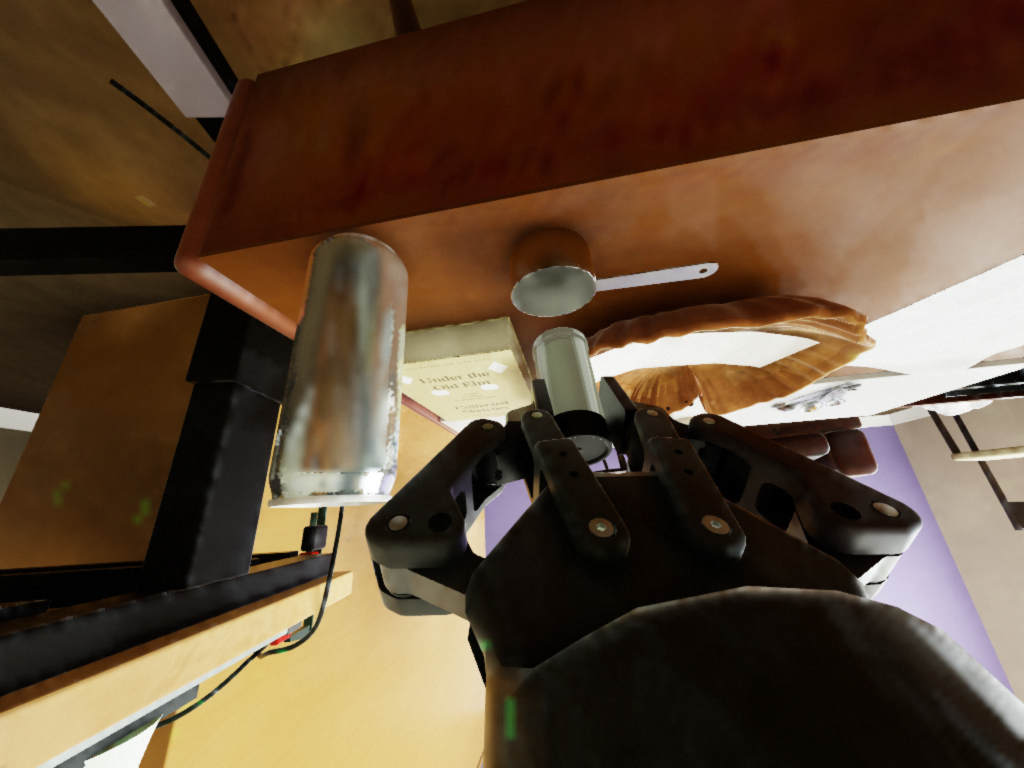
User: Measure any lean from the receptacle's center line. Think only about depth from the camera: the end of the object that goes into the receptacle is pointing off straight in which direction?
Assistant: Away from the camera

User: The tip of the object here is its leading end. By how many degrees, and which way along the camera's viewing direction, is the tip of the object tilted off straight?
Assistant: 20° away from the camera

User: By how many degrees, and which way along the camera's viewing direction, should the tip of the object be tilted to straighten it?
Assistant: 20° toward the camera

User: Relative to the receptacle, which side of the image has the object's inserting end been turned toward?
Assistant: Left

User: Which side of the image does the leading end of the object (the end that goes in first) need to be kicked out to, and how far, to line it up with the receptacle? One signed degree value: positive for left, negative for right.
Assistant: -2°

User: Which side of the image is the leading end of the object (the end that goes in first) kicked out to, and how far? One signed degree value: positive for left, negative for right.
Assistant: 2°
